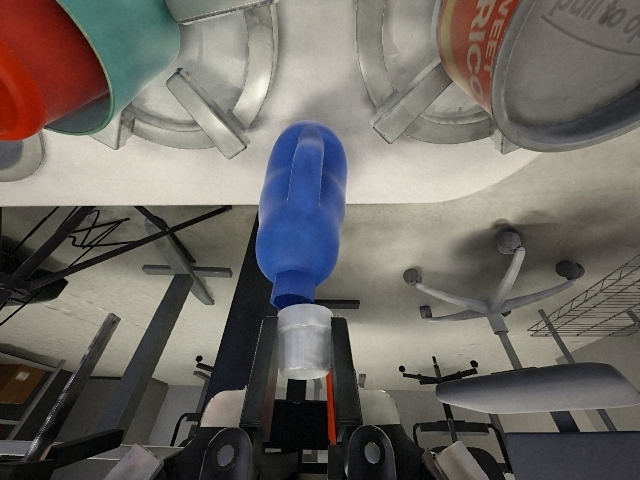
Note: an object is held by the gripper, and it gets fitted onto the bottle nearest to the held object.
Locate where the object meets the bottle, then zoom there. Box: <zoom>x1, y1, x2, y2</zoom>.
<zoom>230, 260, 360, 390</zoom>
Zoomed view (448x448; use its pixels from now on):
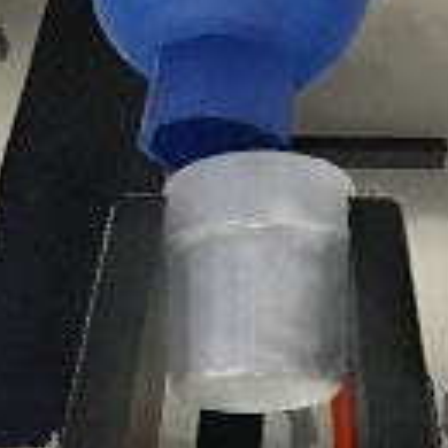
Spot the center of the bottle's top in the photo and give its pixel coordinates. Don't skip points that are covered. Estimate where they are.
(213, 148)
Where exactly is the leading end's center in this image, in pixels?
(259, 191)
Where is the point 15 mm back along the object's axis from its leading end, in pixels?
(257, 314)
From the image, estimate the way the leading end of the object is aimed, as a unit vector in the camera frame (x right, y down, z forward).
[-0.02, -0.75, 0.66]
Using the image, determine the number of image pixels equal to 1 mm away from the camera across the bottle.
3.6
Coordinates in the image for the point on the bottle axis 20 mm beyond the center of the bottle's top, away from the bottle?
(194, 314)
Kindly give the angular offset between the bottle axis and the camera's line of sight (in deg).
64
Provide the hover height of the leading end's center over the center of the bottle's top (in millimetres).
3
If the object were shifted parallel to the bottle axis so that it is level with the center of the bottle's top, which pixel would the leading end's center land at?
(261, 167)
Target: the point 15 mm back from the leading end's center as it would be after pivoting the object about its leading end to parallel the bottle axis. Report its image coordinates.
(250, 314)
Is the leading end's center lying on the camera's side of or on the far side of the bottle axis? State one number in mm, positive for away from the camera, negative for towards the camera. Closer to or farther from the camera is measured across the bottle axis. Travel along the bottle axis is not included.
4
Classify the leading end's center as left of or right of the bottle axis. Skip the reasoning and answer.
Right
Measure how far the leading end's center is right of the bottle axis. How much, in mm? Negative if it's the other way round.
6
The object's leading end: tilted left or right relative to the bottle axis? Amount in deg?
3 deg left
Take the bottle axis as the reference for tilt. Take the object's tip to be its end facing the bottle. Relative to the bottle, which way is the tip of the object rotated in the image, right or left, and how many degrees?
Left, 3 degrees
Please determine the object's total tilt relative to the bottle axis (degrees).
3
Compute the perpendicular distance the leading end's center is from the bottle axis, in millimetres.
8
